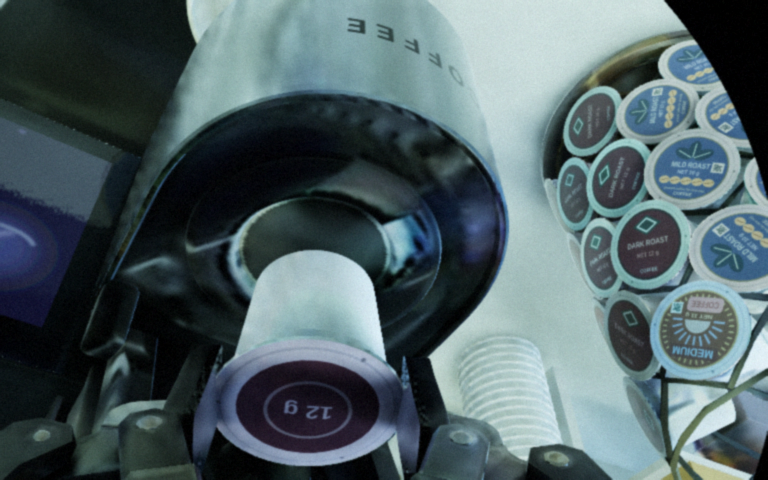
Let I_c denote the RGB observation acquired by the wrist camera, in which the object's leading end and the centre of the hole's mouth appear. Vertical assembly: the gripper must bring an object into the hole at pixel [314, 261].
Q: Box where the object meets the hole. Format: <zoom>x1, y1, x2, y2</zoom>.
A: <zoom>120, 100, 500, 480</zoom>
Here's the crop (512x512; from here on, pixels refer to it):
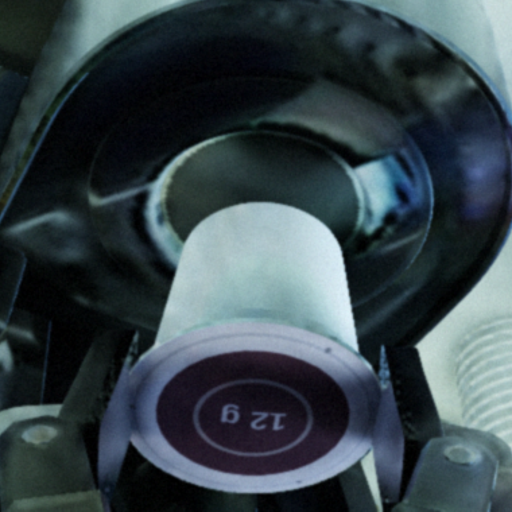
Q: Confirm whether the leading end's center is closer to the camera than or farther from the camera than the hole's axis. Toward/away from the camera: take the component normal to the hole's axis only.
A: closer
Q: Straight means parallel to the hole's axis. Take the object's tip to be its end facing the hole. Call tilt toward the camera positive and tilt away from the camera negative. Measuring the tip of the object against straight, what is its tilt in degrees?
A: -4°
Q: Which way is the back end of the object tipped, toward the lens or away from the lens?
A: Toward the lens
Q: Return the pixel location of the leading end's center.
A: [262, 262]
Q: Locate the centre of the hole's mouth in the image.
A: [262, 218]
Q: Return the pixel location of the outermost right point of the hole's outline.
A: [371, 223]
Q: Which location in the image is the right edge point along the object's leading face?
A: [342, 266]
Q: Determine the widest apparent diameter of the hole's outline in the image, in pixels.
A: 221 px
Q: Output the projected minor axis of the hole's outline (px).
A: 158 px
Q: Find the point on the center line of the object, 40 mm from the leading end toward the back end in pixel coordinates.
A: [255, 399]
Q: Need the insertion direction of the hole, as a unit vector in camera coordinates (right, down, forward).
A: [-0.04, -0.67, 0.74]
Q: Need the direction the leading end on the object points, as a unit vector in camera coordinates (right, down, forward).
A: [-0.04, -0.61, 0.79]
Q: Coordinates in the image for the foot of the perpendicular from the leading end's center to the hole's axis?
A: [259, 275]
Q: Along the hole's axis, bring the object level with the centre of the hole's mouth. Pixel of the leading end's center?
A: [265, 205]
